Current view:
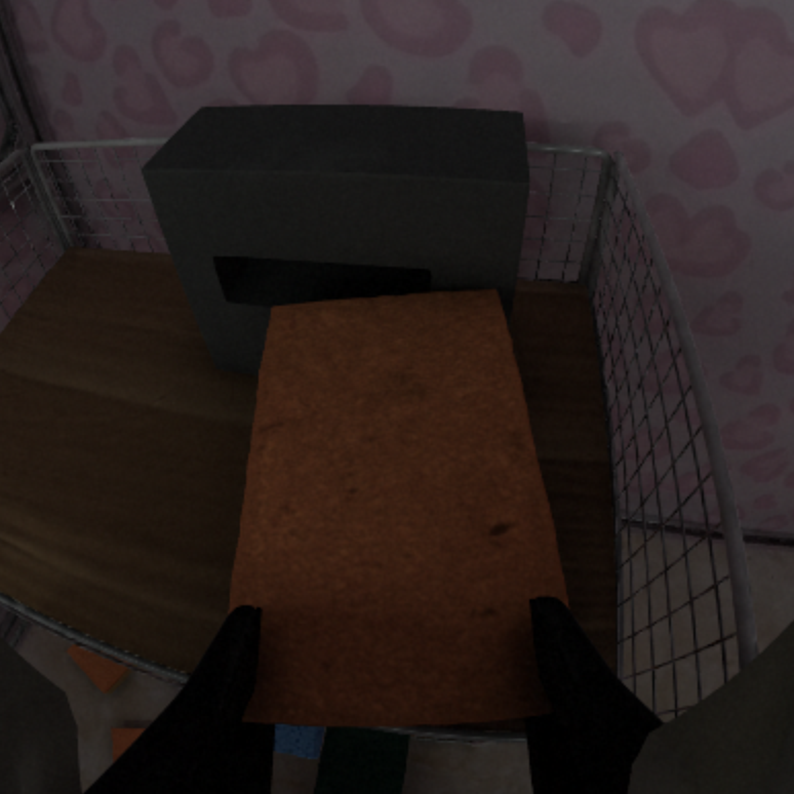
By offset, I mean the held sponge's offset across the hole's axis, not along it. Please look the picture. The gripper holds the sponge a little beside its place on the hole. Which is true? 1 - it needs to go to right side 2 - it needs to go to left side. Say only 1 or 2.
2
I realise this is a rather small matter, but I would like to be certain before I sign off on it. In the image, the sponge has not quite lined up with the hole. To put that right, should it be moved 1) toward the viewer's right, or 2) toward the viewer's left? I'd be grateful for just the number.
2
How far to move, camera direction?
5.9 mm away from the camera.
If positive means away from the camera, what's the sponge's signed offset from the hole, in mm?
-5.9 mm
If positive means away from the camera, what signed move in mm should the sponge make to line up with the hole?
+5.9 mm
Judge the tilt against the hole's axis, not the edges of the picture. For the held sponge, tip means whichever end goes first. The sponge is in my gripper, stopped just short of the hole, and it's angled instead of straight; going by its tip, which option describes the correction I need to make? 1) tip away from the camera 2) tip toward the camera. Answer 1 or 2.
2
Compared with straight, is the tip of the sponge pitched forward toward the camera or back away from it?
The tip is pitched back away from the camera.
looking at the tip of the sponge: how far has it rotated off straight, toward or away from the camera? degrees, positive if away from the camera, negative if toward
+4°
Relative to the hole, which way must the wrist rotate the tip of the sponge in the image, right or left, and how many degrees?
Right, 11 degrees
